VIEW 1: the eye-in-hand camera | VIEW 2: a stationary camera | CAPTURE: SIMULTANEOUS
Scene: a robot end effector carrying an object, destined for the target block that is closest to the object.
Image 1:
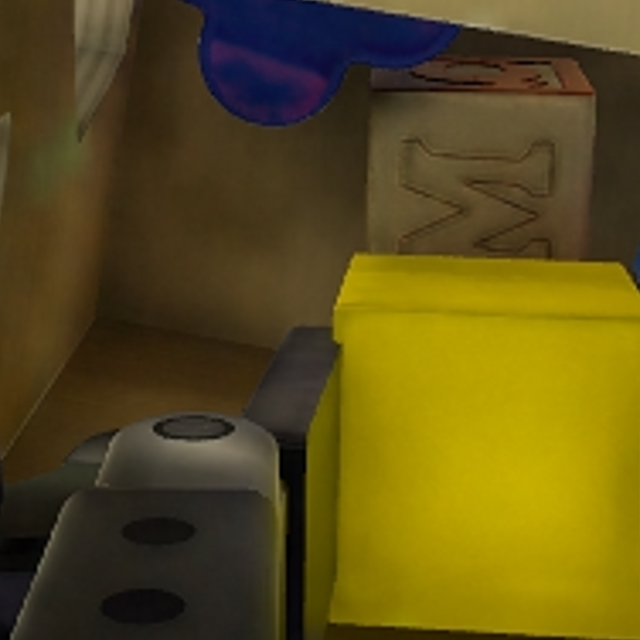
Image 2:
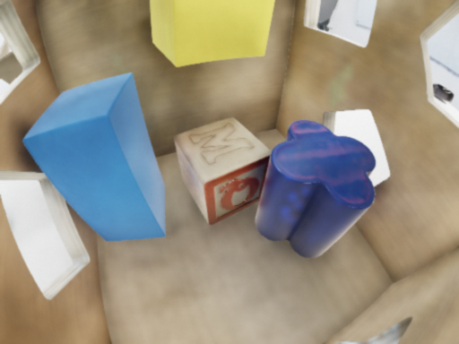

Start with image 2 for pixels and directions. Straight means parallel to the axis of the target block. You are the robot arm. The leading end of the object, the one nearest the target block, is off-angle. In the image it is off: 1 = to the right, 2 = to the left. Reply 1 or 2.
2
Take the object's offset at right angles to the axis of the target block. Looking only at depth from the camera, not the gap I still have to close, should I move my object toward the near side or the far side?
Toward the near side.
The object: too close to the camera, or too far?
Too far
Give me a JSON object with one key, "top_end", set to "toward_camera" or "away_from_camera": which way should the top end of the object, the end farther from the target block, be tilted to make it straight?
{"top_end": "away_from_camera"}
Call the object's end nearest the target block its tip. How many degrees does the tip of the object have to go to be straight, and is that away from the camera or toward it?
5°, toward the camera
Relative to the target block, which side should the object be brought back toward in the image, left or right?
Right
